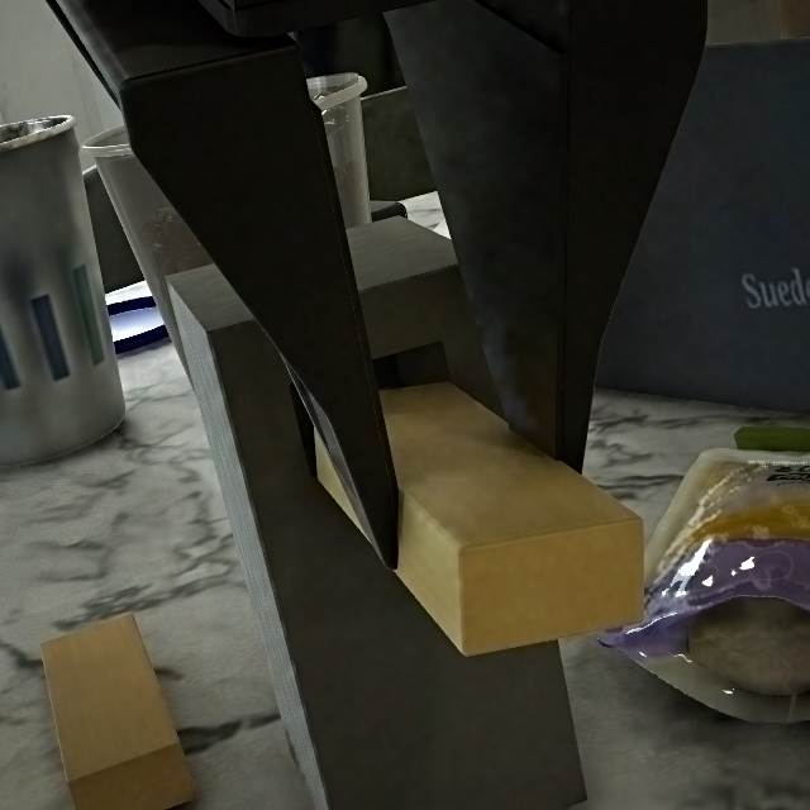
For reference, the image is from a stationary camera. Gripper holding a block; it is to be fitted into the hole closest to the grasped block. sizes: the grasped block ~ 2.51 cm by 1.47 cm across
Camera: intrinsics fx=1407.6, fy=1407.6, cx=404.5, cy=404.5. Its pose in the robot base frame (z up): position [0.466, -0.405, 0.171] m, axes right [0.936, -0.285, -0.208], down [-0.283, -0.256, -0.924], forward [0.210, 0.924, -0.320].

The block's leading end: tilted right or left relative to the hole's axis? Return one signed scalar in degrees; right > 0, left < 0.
-1
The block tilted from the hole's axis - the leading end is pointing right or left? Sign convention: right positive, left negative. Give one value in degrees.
-1
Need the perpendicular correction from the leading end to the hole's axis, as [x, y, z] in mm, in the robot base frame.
[0.2, 0.0, 3.1]
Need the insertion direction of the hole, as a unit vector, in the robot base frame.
[0.00, 1.00, 0.00]
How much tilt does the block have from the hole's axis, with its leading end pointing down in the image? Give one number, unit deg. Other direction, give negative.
0
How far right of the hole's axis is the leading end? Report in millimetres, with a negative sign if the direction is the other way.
0.5
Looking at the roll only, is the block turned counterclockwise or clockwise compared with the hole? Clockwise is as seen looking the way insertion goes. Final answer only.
Clockwise
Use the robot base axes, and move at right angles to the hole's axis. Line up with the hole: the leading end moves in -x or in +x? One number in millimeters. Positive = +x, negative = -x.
0.2
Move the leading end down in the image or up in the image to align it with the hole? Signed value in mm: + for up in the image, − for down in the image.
3.0
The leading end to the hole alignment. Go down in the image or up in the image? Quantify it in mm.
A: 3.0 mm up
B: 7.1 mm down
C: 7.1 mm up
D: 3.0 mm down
A
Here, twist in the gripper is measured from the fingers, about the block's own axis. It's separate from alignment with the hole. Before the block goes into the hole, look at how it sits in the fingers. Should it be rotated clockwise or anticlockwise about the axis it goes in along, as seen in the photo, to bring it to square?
It should be rotated anticlockwise.
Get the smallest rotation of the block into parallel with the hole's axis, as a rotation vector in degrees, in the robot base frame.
[0, 0, -1]
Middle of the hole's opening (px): (376, 409)
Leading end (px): (383, 430)
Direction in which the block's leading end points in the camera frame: [-0.30, -0.25, 0.92]
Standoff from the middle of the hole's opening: 2.7 mm
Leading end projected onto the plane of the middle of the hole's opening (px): (379, 425)
